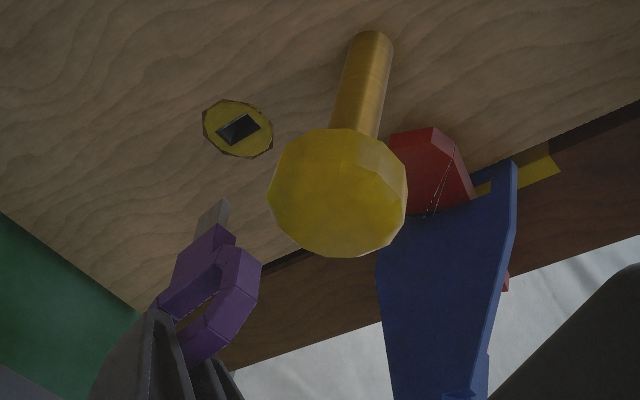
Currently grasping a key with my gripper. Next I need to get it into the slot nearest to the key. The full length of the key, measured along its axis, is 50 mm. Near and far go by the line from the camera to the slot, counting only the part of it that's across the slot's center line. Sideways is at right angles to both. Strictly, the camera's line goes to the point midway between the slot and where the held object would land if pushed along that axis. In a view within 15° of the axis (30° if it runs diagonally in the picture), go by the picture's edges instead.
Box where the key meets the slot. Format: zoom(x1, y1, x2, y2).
zoom(90, 50, 340, 300)
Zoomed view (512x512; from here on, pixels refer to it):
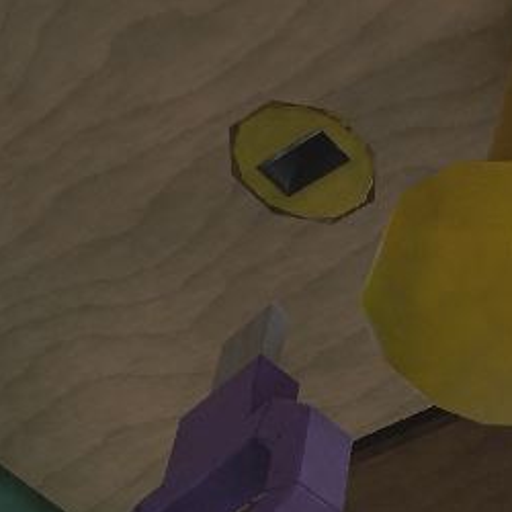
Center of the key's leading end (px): [258, 320]
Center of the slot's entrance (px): [302, 163]
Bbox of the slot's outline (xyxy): [263, 133, 345, 191]
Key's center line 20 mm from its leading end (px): [233, 428]
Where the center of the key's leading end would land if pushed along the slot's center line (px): [305, 205]
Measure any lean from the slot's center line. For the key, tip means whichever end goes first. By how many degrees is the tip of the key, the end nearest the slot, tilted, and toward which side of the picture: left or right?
6° to the left
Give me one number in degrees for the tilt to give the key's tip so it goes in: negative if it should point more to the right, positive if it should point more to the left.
-6°
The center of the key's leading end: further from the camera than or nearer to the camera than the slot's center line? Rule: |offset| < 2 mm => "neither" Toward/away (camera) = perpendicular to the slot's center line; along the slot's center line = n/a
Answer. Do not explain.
Further
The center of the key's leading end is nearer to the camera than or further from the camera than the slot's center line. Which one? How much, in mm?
Further, 6.8 mm
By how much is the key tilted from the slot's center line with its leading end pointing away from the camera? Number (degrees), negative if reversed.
+13
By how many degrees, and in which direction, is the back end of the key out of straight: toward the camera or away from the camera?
13°, toward the camera
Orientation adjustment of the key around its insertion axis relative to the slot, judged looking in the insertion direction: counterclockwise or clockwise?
clockwise
